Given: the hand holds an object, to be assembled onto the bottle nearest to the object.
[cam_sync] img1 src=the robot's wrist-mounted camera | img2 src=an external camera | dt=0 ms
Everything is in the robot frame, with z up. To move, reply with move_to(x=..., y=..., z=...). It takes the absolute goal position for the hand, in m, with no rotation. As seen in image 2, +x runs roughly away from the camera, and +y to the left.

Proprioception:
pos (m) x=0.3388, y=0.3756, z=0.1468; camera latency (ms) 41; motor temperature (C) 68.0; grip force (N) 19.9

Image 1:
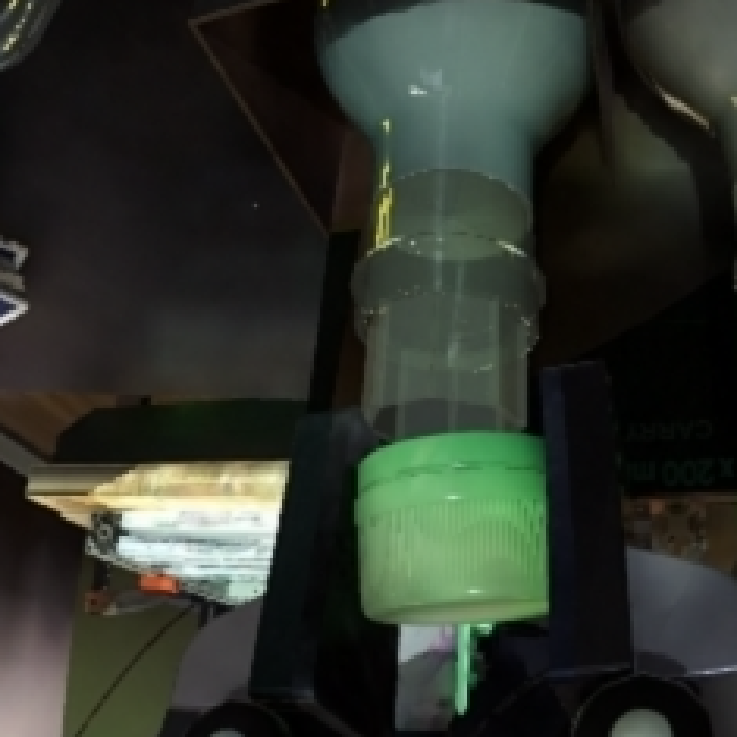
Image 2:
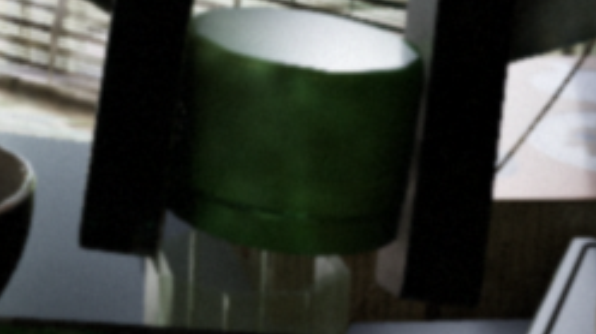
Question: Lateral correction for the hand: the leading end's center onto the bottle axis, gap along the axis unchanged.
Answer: move_to(x=0.3383, y=0.3788, z=0.1468)
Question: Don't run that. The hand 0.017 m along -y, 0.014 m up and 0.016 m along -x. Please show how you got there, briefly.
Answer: Now at x=0.3388, y=0.3756, z=0.1468
Move by x=-0.0160, y=-0.0170, z=0.0140
x: 0.3388 - 0.0160 = 0.3228
y: 0.3756 - 0.0170 = 0.3586
z: 0.1468 + 0.0140 = 0.1608
Answer: move_to(x=0.3228, y=0.3586, z=0.1608)
